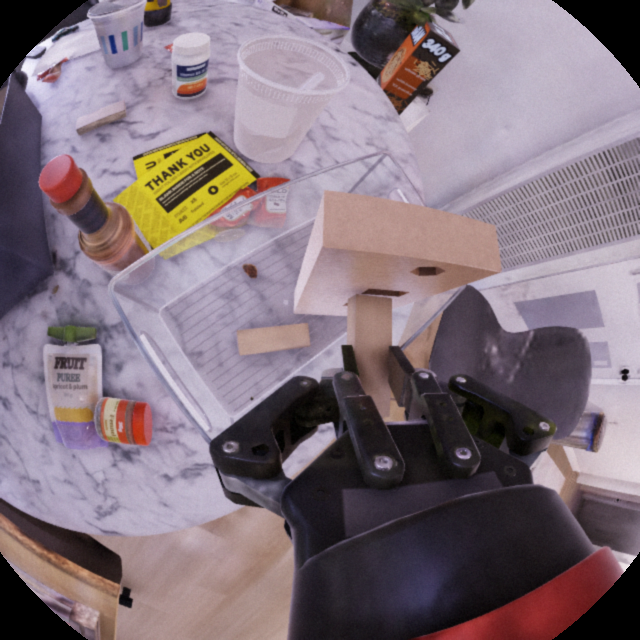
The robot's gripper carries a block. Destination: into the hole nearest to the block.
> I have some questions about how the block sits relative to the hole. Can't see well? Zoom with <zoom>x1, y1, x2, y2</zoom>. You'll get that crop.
<zoom>320, 250, 470, 400</zoom>
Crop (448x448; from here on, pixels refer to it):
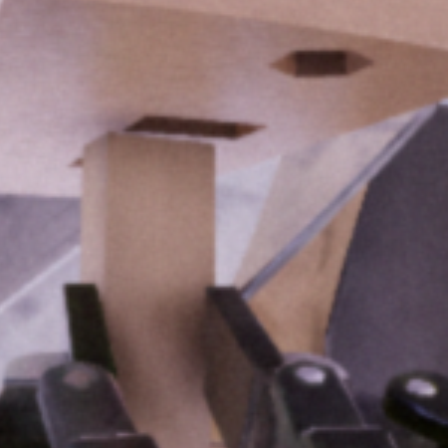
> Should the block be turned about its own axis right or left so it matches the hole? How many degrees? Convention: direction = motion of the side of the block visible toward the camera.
5.6° left
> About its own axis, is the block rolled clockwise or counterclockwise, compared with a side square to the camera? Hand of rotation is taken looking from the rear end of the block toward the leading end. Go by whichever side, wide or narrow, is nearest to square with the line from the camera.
Clockwise
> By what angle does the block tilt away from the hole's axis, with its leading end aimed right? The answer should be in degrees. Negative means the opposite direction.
-0.3
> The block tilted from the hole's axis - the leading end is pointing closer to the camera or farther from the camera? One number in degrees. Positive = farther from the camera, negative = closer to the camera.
2.4
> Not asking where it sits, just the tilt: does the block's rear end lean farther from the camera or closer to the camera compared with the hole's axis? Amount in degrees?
2.4° closer
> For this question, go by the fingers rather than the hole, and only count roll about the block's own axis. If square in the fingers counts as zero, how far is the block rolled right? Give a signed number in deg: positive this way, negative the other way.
13.7
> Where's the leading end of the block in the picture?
[148, 144]
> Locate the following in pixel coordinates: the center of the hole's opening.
[194, 128]
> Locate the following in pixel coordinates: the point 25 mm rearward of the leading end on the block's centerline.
[147, 259]
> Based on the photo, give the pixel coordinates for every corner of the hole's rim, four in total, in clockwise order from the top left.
[122, 130], [146, 115], [270, 125], [236, 139]
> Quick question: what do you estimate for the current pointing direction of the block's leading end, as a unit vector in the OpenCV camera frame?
[0.03, -0.99, 0.14]
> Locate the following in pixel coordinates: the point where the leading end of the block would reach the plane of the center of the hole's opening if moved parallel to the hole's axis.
[148, 127]
